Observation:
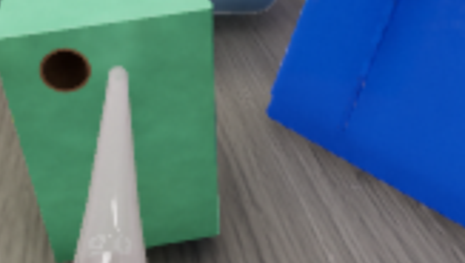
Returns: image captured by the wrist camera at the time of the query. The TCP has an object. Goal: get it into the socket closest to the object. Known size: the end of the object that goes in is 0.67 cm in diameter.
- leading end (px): (118, 74)
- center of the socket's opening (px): (65, 70)
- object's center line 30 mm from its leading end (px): (113, 192)
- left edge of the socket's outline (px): (42, 72)
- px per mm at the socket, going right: 6.0
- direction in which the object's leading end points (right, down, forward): [-0.04, -0.46, 0.89]
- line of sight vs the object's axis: 27°
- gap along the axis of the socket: 0.9 mm
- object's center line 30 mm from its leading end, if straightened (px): (137, 203)
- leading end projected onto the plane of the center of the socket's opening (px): (117, 72)
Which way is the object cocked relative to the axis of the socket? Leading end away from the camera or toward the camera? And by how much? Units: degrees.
away, 4°
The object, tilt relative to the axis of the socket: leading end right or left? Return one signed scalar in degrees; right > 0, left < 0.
5
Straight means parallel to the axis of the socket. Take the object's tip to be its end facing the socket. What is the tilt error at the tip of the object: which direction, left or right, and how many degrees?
Right, 5°
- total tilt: 6°
